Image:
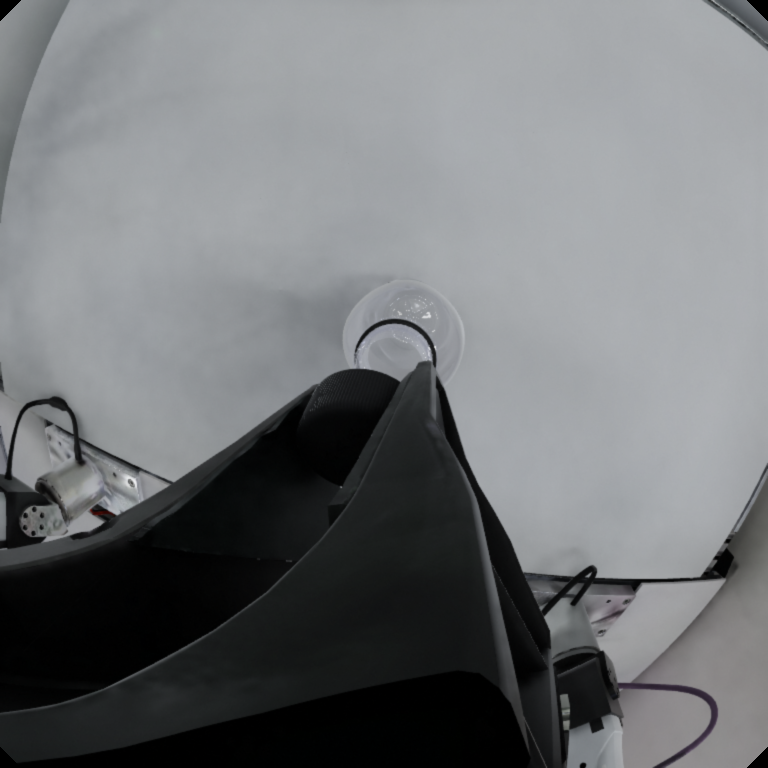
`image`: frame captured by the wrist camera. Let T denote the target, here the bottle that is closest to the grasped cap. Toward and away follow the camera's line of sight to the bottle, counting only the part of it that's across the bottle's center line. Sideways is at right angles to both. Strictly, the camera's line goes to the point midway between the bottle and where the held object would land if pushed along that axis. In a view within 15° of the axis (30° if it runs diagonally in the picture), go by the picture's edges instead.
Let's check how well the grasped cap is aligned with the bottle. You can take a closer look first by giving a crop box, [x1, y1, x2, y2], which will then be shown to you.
[290, 290, 520, 520]
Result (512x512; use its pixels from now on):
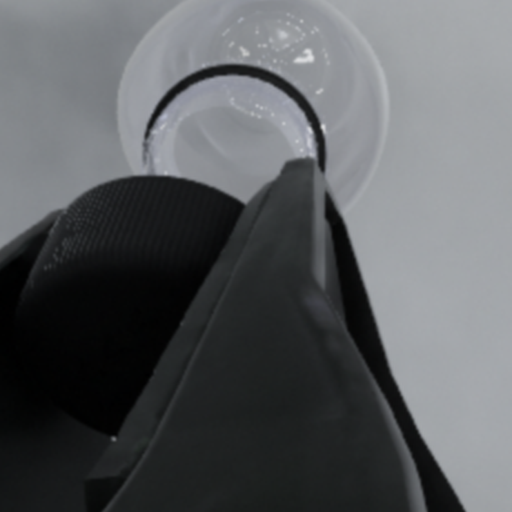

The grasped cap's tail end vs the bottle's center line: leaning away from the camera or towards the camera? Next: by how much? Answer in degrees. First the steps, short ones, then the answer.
Leading end at [168, 280]
10 mm back along its center line: [151, 340]
If it were straight, that would be at [153, 315]
The difference has a component of 26.3 px away from the camera
At about 8.27 px/mm, that's 26.3 / 8.27 = 3.2 mm
Its tail end leans asin(3.2 / 10) = 19° that way, so its leading end points towards the camera
Answer: away, 19°

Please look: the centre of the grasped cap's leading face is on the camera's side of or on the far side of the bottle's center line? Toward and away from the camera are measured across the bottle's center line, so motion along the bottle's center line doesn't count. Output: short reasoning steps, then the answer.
Leading end at [168, 280], bottle at [226, 177]
Gap along the axis ≈ 29.5 mm
Pushed straight on, it lands at [200, 209]
Its miss has a component of 39.0 px away from the camera
Scale that way ≈ 6.36 px/mm
Offset = 39.0 / 6.36 = 6.1 mm
Answer: far side

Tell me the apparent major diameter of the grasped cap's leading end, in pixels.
253 px

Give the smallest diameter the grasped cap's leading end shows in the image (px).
189 px

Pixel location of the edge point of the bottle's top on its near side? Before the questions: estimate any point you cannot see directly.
[258, 101]

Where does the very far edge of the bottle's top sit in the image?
[195, 249]

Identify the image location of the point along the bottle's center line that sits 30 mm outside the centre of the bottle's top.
[201, 242]

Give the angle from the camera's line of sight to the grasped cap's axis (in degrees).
42°

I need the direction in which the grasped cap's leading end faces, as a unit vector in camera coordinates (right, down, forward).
[0.15, -0.58, 0.80]
